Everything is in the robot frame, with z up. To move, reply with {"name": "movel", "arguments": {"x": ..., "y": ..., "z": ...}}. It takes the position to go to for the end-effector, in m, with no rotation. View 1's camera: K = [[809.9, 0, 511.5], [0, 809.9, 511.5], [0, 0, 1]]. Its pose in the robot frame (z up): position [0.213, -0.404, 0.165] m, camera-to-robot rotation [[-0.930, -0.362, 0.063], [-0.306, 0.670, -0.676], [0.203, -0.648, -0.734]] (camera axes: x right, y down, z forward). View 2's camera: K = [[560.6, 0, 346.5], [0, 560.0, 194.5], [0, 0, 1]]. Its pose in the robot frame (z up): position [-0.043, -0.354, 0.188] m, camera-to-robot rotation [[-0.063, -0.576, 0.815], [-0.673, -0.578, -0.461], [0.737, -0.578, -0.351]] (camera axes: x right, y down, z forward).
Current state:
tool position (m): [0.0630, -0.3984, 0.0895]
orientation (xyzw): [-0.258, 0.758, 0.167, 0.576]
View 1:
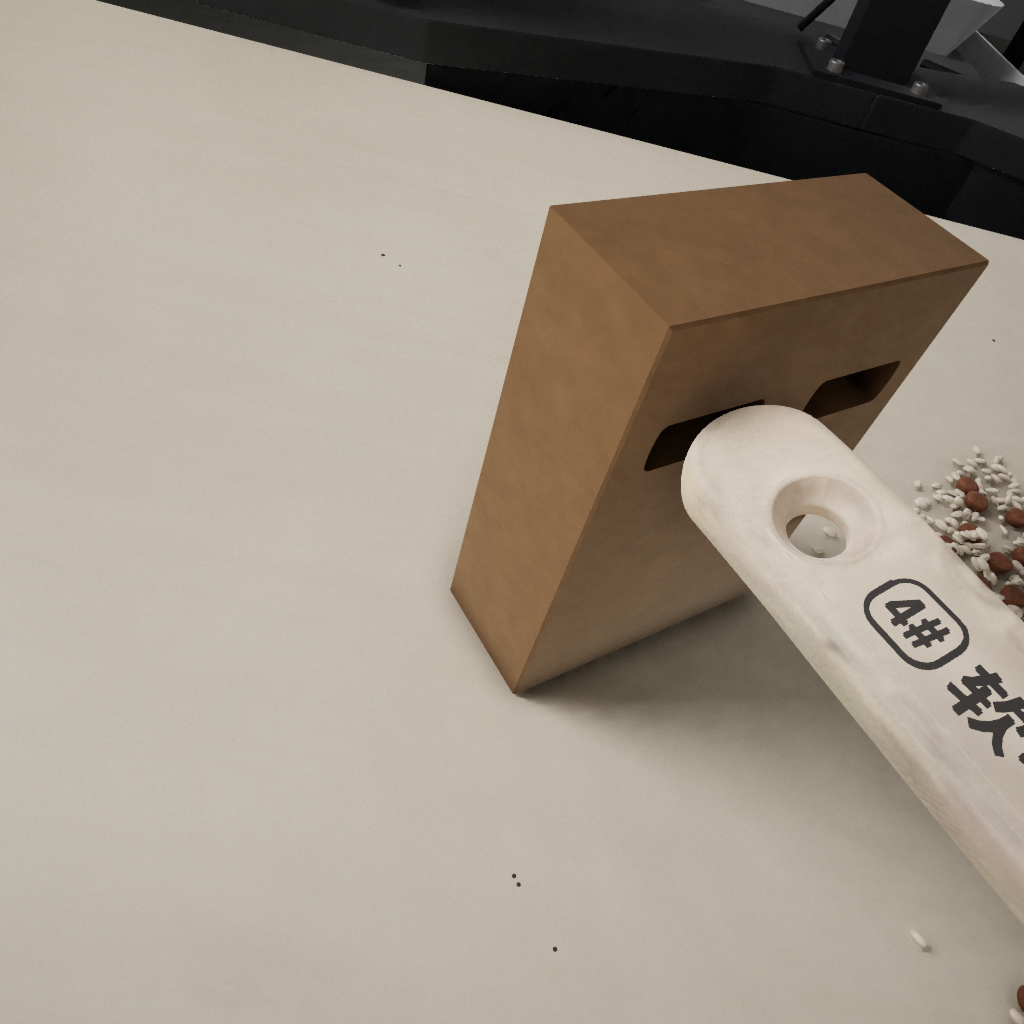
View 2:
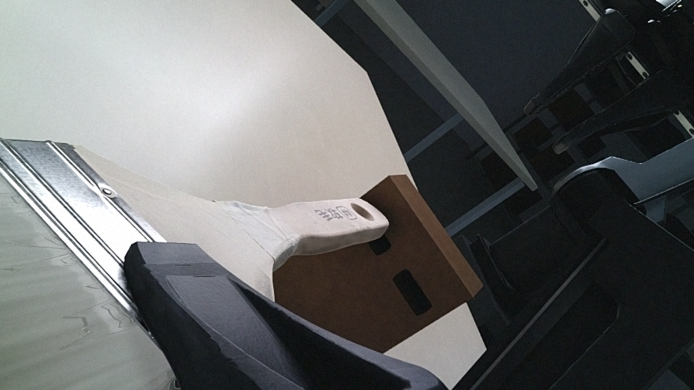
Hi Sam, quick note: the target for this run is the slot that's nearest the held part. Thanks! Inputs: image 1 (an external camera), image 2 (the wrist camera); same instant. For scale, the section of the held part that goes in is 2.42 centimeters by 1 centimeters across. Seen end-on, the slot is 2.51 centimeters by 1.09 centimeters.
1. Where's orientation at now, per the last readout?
[-0.258, 0.758, 0.167, 0.576]
